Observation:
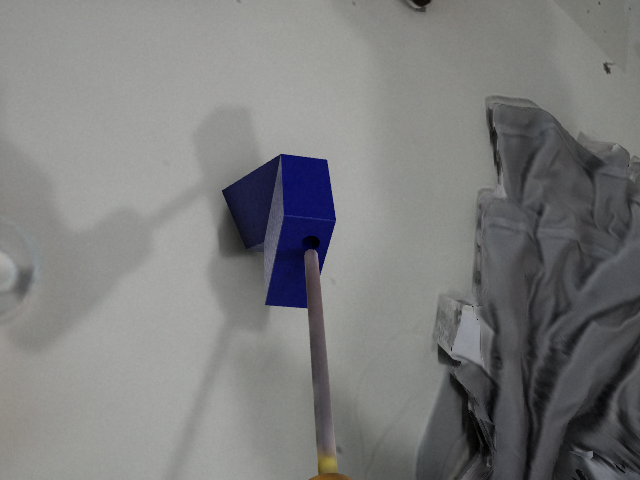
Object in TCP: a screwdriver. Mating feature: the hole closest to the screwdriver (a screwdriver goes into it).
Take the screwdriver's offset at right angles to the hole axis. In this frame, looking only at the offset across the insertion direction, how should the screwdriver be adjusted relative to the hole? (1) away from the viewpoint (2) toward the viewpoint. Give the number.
2
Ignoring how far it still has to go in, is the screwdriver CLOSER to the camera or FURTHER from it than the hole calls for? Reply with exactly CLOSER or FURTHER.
FURTHER
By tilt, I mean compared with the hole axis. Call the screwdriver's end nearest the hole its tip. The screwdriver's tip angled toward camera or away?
away
